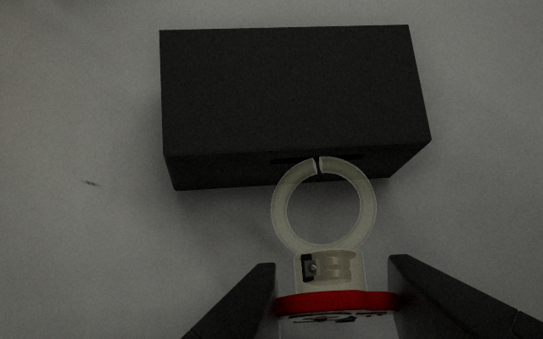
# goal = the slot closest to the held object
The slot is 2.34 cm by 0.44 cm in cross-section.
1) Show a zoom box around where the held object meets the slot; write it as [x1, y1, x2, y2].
[130, 19, 450, 339]
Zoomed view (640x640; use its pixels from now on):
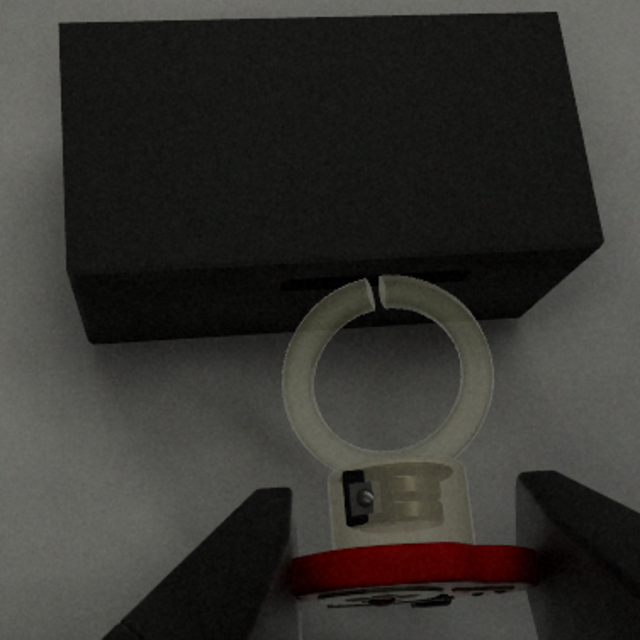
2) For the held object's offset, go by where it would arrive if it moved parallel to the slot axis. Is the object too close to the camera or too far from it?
Too close
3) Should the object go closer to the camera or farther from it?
Farther
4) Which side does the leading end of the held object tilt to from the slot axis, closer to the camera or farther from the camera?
Farther
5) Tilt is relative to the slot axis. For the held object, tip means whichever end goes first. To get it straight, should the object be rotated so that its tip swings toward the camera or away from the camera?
Toward the camera
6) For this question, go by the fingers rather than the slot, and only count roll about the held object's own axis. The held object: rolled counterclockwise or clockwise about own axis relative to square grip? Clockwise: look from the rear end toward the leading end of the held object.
Counterclockwise
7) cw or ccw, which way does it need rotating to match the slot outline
cw
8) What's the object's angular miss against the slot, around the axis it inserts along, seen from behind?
23 degrees counterclockwise
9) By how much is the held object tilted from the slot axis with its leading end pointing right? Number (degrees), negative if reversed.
1
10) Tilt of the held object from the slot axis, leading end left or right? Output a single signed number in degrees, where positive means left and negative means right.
-1
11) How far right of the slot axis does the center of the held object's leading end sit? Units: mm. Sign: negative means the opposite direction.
-0.1
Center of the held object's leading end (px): (375, 280)
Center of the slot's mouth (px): (376, 280)
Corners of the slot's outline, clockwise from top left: (283, 280), (473, 269), (463, 281), (279, 291)
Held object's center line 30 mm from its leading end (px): (404, 553)
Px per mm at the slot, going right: 8.2
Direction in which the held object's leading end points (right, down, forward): [-0.07, -0.93, 0.36]
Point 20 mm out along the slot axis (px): (397, 442)
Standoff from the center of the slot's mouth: 3.1 mm
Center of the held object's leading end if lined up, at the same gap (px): (379, 304)
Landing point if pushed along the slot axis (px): (371, 254)
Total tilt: 4°
